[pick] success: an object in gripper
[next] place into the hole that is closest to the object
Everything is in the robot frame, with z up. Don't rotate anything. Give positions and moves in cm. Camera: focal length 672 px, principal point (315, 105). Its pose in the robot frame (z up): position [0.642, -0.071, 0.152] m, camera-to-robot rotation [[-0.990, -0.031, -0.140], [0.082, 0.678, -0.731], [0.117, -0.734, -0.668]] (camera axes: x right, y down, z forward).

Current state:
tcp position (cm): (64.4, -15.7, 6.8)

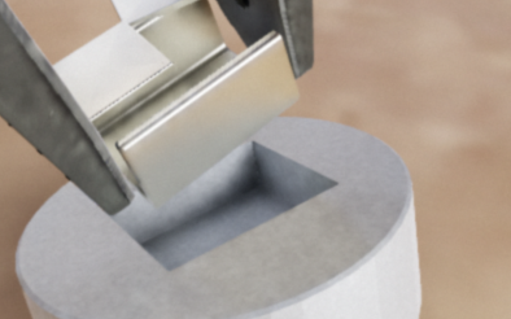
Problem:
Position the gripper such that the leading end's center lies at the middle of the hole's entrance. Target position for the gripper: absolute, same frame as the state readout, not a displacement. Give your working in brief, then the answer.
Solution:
Now at (64.4, -15.7, 6.8)
Move by (-0.4, 0.4, -1.6)
x: 64.4 - 0.4 = 64.0
y: -15.7 + 0.4 = -15.3
z: 6.8 - 1.6 = 5.2
Final answer: (64.0, -15.3, 5.2)
